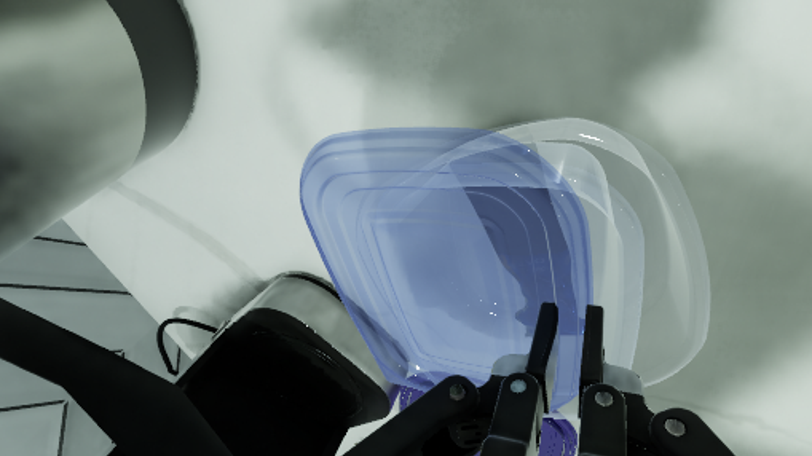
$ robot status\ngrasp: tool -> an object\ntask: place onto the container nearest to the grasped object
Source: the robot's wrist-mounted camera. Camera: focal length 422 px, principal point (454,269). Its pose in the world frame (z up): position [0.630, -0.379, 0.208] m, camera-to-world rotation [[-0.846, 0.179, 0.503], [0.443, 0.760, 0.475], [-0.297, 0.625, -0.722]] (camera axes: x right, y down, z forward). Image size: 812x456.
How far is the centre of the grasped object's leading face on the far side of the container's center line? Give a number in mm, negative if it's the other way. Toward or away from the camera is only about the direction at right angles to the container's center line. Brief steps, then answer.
Leading end at (450,300), container at (503,321)
Gap along the axis ≈ 8.0 mm
Pushed straight on, it lands at (455,289)
Its miss has a component of 13.1 px toward the camera
Scale that way ≈ 1.46 px/mm
Offset = 13.1 / 1.46 = 9.0 mm
Answer: -9.0

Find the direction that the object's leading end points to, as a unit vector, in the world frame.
[-0.07, -0.04, -1.00]

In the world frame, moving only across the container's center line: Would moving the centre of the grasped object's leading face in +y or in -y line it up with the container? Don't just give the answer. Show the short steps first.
Move right ≈ 26.3 mm, along [-0.77, 0.64, 0.00]
Move away from the camera ≈ 9.0 mm, along [0.64, 0.77, 0.00]
y: 26.3 × 0.64 + 9.0 × 0.77 = 23.8 mm
Answer: +y

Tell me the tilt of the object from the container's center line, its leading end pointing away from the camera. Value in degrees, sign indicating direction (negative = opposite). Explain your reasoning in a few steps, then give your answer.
Leading end at (450,300)
10 mm back along its center line: (442,317)
If it were straight, that would be at (443,316)
The difference has a component of 1.2 px away from the camera
At about 1.49 px/mm, that's 1.2 / 1.49 = 0.8 mm
Its back end leans asin(0.8 / 10) = 5° that way, so its leading end points toward the camera
Answer: -5

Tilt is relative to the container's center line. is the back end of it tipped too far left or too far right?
left

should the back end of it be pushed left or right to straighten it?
right

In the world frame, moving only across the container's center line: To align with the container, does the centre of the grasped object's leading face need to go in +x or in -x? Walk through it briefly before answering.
Move right ≈ 26.3 mm, along [-0.77, 0.64, 0.00]
Move away from the camera ≈ 9.0 mm, along [0.64, 0.77, 0.00]
x: 26.3 × -0.77 + 9.0 × 0.64 = -14.5 mm
Answer: -x
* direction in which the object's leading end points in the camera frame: [0.34, -0.67, 0.66]
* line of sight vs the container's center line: 48°
